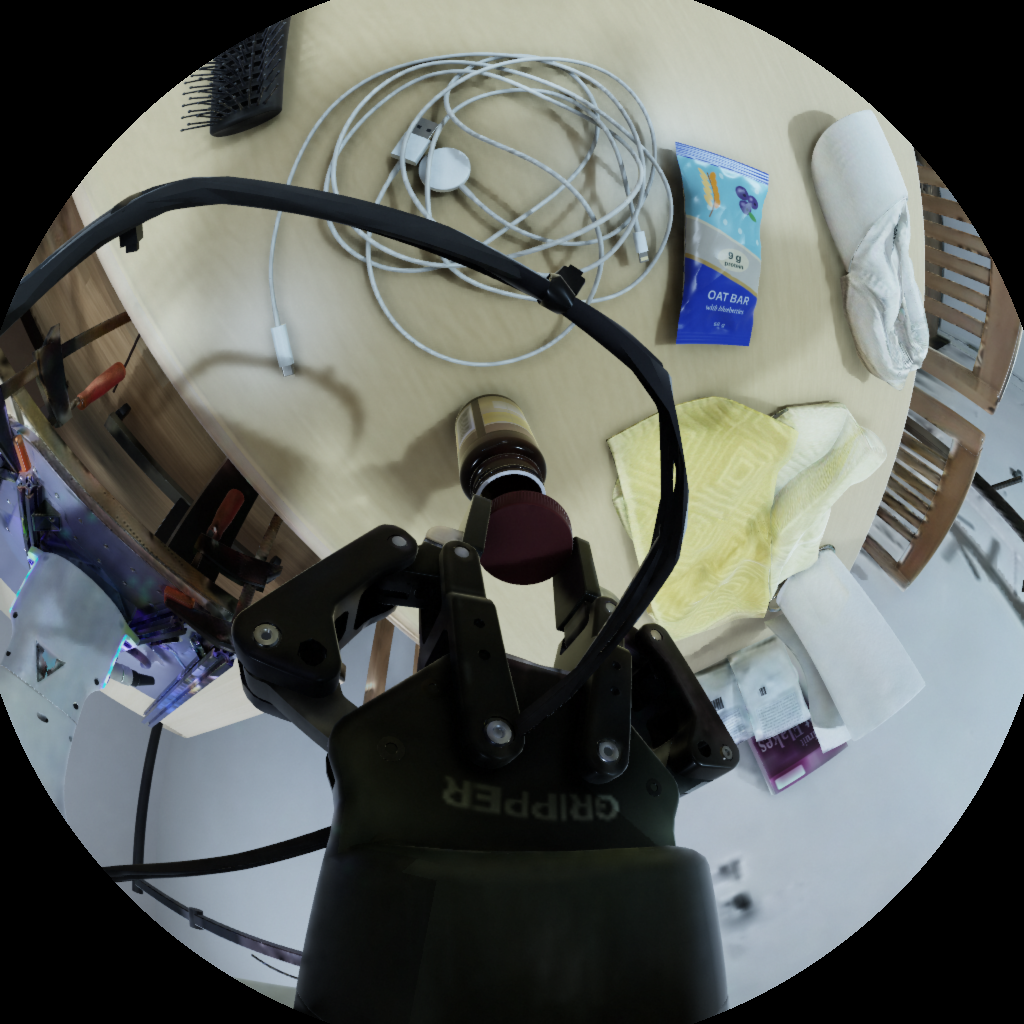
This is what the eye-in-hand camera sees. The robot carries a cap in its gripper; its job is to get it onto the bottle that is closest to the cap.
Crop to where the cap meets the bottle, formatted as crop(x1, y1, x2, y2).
crop(430, 440, 610, 620)
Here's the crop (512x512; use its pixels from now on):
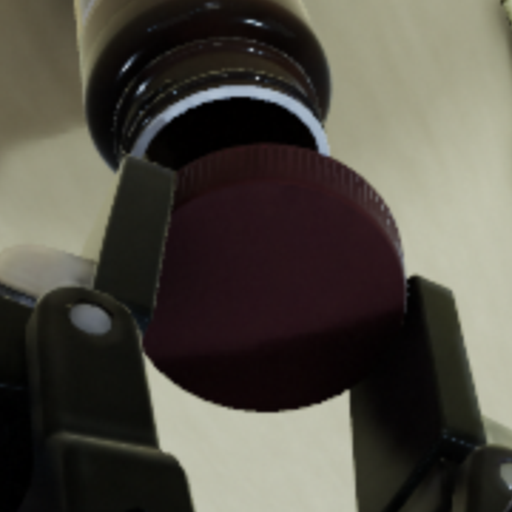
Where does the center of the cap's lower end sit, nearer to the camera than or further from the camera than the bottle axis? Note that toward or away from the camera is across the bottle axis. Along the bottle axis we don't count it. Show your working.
Leading end at (265, 266), bottle at (229, 174)
Gap along the axis ≈ 26.6 mm
Pushed straight on, it lands at (236, 161)
Its miss has a component of 11.8 px nearer to the camera
Scale that way ≈ 4.62 px/mm
Offset = 11.8 / 4.62 = 2.6 mm
Final answer: Nearer
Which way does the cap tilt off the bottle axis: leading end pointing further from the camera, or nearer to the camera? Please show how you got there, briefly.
Leading end at (265, 266)
10 mm back along its center line: (265, 304)
If it were straight, that would be at (279, 312)
The difference has a component of 10.2 px nearer to the camera
At about 4.84 px/mm, that's 10.2 / 4.84 = 2.1 mm
Its rear end leans asin(2.1 / 10) = 12° that way, so its leading end points further from the camera
Final answer: Further
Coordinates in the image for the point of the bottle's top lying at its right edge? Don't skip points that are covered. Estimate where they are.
(330, 147)
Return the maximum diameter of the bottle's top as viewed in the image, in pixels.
207
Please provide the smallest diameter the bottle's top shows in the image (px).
161
